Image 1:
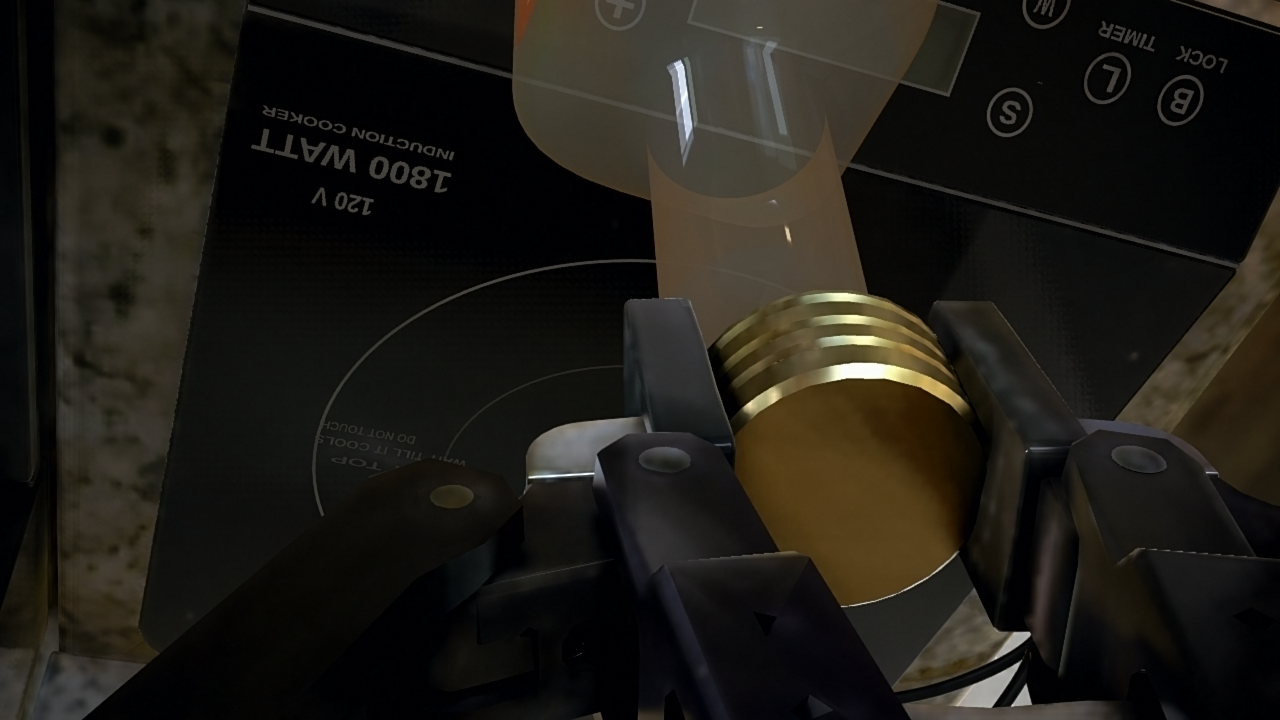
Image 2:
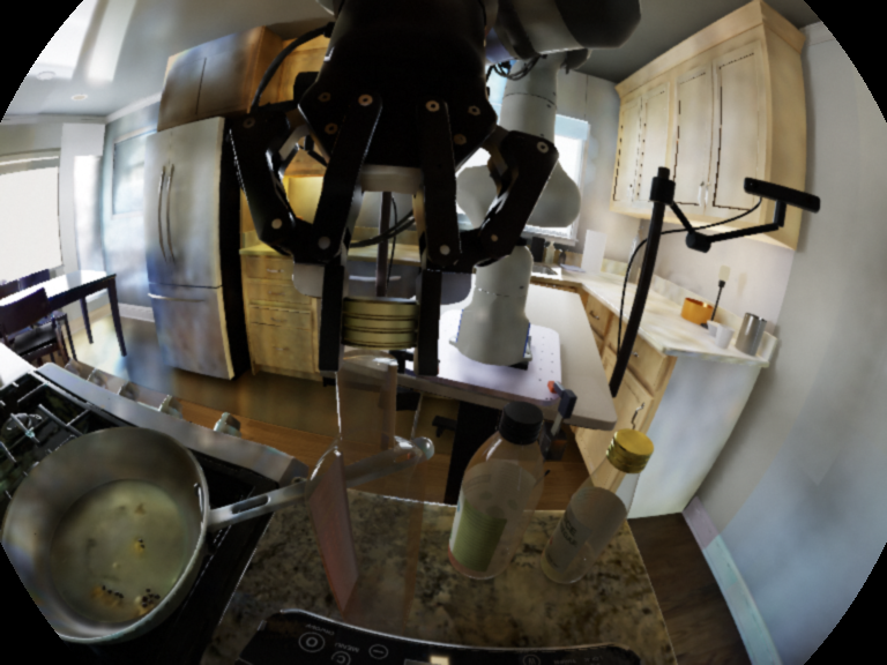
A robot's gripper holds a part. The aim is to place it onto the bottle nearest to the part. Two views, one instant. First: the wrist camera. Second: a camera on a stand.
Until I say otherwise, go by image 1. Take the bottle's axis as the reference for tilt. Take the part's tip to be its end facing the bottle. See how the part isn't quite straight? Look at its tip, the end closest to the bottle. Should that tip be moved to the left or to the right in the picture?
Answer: Right

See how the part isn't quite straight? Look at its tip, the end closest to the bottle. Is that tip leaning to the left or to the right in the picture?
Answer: Left

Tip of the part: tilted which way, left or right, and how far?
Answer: 4.0° to the left

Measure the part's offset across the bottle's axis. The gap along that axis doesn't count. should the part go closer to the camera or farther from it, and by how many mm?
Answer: closer to the camera, 2.0 mm

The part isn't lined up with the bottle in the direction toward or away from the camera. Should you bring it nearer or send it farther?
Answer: Nearer

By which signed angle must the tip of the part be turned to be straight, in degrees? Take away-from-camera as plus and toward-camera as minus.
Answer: -13.4°

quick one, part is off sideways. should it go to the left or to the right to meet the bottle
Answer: to the left
